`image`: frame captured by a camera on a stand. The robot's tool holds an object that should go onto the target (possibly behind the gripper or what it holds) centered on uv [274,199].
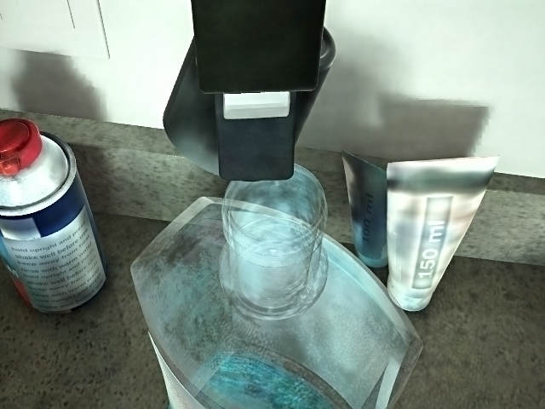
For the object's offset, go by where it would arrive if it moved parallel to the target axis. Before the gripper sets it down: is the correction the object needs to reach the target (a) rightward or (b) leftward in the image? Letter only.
a

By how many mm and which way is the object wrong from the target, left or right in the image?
14.9 mm left

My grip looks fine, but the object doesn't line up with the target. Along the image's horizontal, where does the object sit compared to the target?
To the left of it.

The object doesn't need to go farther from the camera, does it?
No, it doesn't.

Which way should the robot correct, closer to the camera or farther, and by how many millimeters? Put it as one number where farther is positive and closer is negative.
-7.4 mm

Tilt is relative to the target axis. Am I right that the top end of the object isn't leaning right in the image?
No

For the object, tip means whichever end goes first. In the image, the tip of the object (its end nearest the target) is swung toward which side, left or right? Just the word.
left

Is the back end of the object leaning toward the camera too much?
No

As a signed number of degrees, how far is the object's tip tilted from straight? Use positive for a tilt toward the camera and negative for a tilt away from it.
+14°

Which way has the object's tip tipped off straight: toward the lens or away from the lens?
Toward the lens, by 14°.
